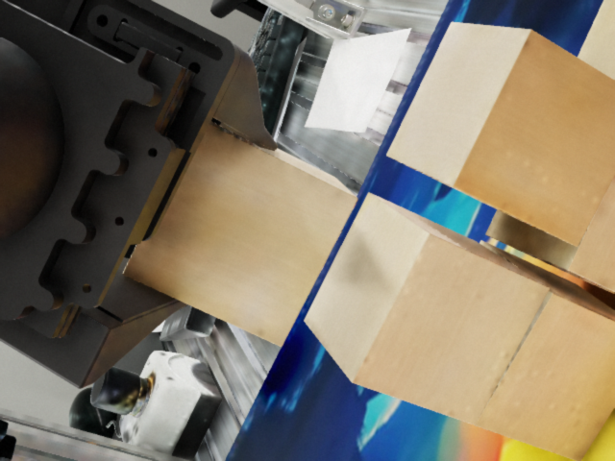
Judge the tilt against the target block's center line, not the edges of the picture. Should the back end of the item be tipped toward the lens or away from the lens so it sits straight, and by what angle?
Toward the lens, 14°

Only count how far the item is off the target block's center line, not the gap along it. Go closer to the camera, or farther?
Closer.

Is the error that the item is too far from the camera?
Yes

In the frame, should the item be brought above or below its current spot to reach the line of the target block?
Below

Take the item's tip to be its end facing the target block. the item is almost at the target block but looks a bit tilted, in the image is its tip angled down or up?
its tip is angled down.

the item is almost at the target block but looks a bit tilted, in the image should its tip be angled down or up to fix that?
its tip should be angled up.
